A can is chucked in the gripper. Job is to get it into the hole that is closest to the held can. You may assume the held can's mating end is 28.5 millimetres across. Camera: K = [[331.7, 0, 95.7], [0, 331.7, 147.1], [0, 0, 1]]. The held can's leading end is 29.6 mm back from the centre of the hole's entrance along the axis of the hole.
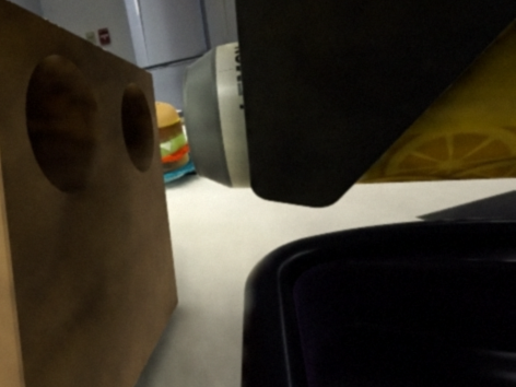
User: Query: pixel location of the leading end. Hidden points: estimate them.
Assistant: (195, 122)

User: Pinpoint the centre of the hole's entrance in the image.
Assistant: (70, 124)

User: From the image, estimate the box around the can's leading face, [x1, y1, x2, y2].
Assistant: [181, 64, 205, 178]

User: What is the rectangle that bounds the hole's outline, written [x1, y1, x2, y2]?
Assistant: [25, 55, 101, 193]

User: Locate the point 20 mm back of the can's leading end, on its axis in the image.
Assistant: (306, 107)

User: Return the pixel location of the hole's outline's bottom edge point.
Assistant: (80, 192)

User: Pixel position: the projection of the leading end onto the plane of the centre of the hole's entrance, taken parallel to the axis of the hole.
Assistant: (75, 138)

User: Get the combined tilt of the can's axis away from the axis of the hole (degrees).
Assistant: 1
